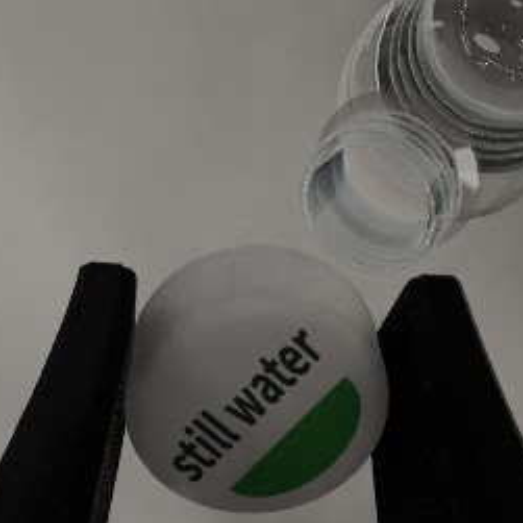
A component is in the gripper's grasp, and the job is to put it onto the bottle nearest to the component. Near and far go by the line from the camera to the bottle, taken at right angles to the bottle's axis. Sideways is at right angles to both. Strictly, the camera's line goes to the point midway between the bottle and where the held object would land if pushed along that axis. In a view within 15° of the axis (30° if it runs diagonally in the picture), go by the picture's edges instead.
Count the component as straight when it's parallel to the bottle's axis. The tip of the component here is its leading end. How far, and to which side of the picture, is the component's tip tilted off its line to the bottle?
23° to the left
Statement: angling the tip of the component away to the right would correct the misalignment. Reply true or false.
true
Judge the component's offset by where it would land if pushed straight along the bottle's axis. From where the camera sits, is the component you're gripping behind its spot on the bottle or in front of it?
Behind
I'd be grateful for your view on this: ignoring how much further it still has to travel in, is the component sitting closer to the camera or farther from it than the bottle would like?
farther
